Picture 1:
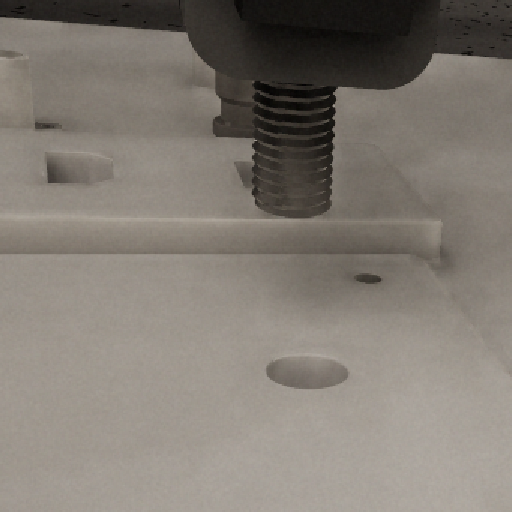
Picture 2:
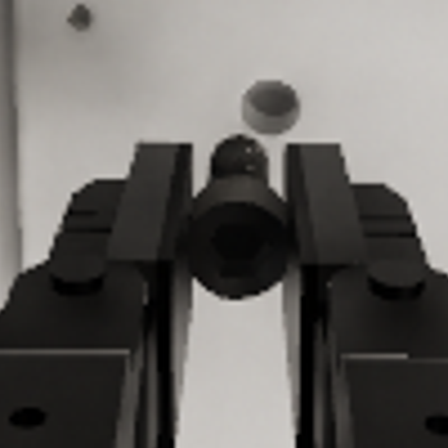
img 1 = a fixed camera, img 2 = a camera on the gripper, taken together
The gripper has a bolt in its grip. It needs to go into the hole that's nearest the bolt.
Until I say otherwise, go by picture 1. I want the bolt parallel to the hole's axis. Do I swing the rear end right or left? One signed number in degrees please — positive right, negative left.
-1
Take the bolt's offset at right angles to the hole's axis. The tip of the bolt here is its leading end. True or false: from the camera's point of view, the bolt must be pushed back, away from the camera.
False
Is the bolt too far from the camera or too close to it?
Too far from the camera, by 2.5 mm.
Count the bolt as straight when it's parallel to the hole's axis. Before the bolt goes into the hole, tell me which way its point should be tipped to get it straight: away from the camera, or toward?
Toward
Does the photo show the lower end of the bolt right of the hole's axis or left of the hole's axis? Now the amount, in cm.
left, 0.21 cm
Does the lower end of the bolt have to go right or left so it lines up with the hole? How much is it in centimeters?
right, 0.21 cm
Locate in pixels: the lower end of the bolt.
(291, 202)
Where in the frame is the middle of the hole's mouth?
(307, 370)
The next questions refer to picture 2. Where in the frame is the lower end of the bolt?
(239, 162)
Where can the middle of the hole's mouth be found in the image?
(269, 108)
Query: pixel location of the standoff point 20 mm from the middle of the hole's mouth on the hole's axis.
(259, 154)
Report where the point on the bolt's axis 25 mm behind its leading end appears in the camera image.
(237, 239)
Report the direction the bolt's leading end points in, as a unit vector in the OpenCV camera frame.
[0.03, -0.25, 0.97]
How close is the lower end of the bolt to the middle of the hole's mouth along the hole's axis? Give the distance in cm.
1.89 cm
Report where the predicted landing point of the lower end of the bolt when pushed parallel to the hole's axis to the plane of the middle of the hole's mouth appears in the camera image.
(250, 117)
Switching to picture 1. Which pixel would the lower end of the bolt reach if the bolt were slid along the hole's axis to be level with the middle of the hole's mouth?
(288, 360)
